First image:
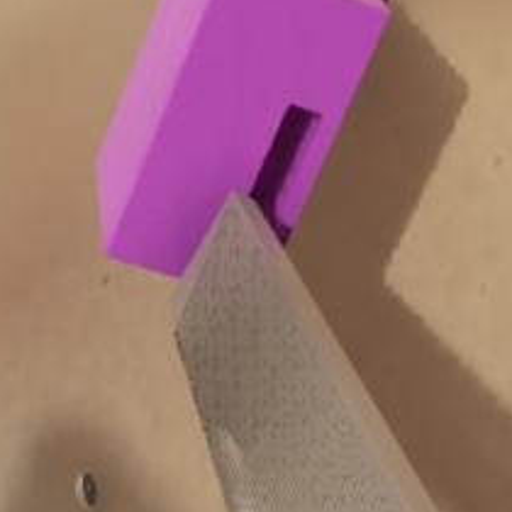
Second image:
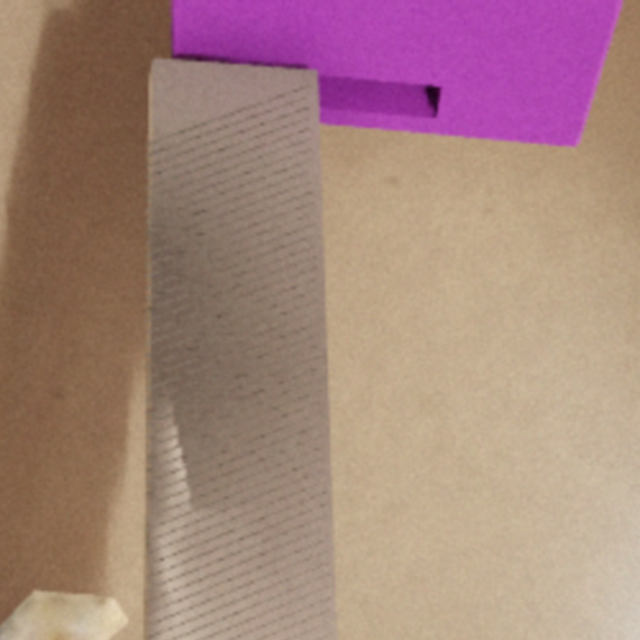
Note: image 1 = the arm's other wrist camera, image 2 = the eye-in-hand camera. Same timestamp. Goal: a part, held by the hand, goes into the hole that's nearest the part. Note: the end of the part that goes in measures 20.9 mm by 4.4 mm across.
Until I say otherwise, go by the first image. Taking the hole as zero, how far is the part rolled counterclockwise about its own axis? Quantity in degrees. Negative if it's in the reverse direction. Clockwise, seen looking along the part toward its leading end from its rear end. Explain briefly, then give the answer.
Across its leading end, its midline runs from (178, 302) to (243, 194)
Matched to the hole, that would run from (187, 306) to (233, 190)
So it's rolled about 10° clockwise
Final answer: -10

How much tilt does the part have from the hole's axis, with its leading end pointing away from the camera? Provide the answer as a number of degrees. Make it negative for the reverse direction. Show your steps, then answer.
If it were straight, the part would be seen about 27° from end-on
It's seen about 23° from end-on
Its rear end leans 27 - 23 = 4° closer to the camera, so its leading end points farther from the camera
Final answer: 4

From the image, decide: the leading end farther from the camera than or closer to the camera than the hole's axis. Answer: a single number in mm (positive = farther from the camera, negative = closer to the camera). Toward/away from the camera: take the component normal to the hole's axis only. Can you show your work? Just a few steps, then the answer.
The first image: leading end at (210, 248), hole at (277, 174)
The second image: leading end at (233, 70), hole at (347, 94)
Let g be the gap along the axis, d the offset away from the first image's camera, and s the offset to the right in the first image
s ≈ -13.1 mm
In the first image it looks 7.0 mm out along the axis: 0.42 g + 0.91 d + 0.07 s = 7.0
In the second image it looks -1.6 mm out along the axis: 0.79 g + 0.37 d + 0.5 s = -1.6
Solving: g = 2.8 mm, d = 7.4 mm
Final answer: 7.4

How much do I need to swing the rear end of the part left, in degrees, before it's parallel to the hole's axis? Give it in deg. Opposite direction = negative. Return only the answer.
4
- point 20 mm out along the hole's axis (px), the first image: (299, 230)
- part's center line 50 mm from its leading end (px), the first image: (276, 400)
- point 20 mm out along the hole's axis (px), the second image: (334, 239)
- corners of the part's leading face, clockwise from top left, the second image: (153, 48), (318, 69), (310, 91), (148, 70)
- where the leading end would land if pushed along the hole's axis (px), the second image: (235, 49)
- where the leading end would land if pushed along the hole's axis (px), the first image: (208, 240)
